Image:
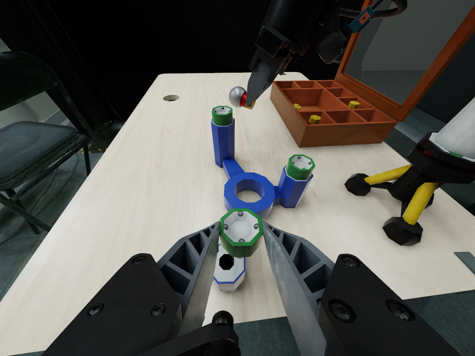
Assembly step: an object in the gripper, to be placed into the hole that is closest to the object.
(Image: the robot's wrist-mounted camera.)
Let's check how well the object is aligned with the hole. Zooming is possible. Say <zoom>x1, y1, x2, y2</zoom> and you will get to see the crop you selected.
<zoom>190, 210, 290, 310</zoom>
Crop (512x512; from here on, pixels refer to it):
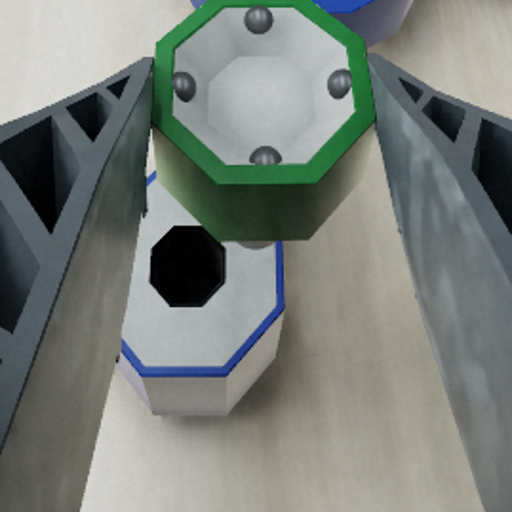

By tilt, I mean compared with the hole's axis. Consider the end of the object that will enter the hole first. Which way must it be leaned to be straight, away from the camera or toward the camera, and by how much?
Away from the camera, 5.4°

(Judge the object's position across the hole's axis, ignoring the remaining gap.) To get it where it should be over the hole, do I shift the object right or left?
left

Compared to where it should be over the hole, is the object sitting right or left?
right

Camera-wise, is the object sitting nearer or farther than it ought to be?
farther
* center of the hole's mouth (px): (187, 265)
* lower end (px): (255, 221)
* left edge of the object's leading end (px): (224, 222)
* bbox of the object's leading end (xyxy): [224, 192, 285, 253]
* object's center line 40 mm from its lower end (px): (261, 97)
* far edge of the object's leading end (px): (253, 192)
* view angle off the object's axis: 23.6°
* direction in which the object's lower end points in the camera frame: [-0.01, 0.74, 0.67]
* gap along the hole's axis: 19.5 mm
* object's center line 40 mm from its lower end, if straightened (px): (262, 123)
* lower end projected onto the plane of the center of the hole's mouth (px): (252, 256)
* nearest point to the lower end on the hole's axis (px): (184, 231)
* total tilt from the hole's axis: 5.4°
